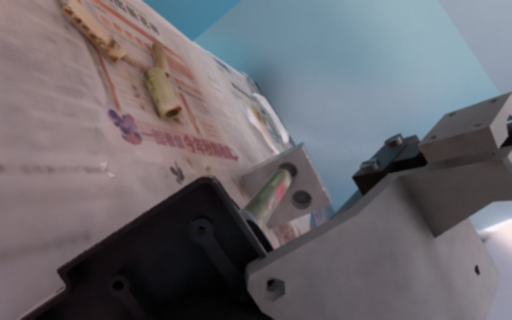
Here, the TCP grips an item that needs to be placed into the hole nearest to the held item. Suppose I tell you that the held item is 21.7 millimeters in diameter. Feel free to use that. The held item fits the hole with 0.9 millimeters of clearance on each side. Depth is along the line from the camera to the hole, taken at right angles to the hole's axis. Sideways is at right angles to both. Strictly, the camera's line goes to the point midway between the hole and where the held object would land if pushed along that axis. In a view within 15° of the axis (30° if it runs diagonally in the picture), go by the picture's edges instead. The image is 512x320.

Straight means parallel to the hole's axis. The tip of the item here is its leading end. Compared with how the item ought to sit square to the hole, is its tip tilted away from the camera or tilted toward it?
Toward it

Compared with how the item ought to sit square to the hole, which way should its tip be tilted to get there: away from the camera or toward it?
Away from the camera

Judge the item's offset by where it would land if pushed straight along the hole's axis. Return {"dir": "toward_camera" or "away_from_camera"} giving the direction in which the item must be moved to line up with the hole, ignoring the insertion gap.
{"dir": "toward_camera"}

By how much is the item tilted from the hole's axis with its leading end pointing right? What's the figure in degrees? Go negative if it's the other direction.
4.8

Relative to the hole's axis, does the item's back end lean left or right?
left
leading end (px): (281, 177)
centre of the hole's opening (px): (286, 172)
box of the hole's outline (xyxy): [276, 162, 297, 182]
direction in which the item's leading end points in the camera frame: [0.33, -0.28, 0.90]
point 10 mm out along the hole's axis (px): (285, 174)

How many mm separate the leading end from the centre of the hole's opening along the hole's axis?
Can't tell exactly at this size: probably 0 to 31 mm. A closer look would help.
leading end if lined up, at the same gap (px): (285, 175)
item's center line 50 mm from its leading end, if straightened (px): (275, 192)
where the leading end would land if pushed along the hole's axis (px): (283, 174)
